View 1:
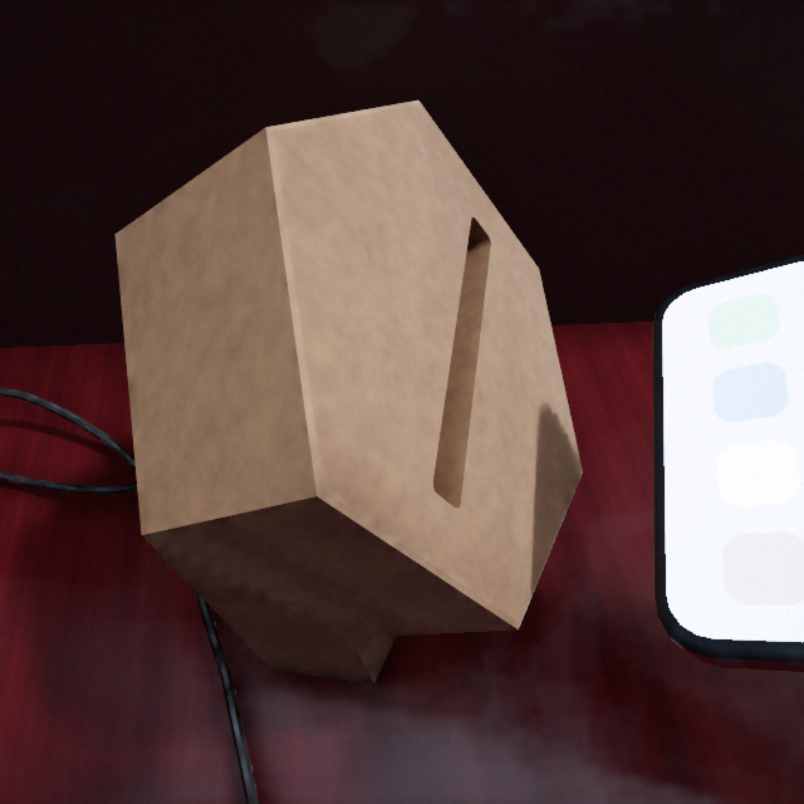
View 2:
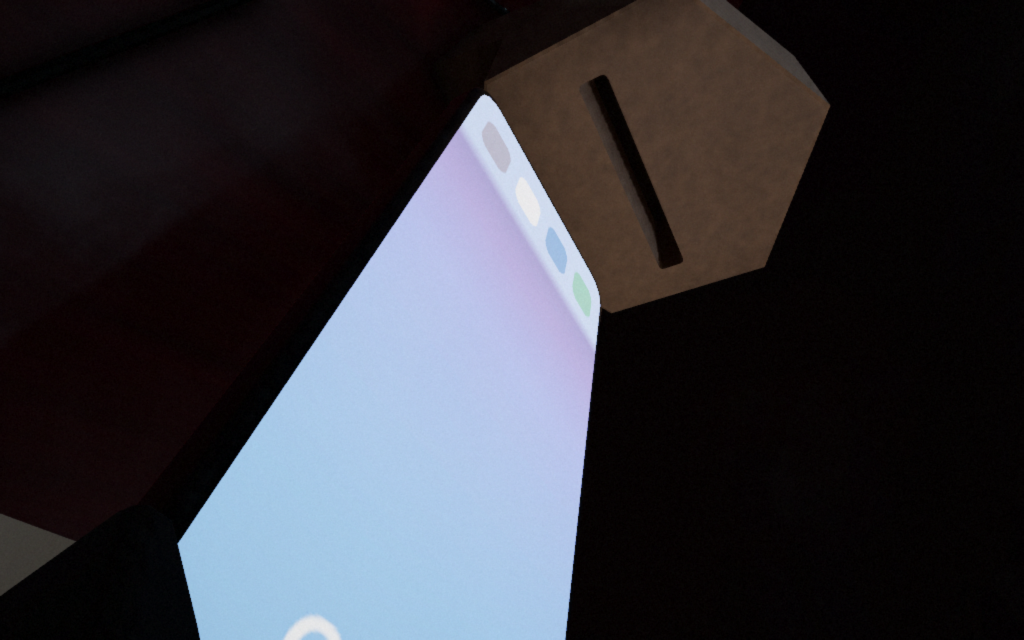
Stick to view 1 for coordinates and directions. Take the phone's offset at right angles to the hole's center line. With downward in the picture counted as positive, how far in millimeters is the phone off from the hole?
+32.0 mm
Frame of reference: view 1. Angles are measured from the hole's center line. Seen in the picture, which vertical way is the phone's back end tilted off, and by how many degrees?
Down, 4°
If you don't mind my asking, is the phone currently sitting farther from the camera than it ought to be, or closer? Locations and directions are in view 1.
farther
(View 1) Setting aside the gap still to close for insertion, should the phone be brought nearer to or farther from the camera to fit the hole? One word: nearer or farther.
nearer
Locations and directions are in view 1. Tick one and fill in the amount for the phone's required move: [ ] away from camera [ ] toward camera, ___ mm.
Toward camera, 3.0 mm
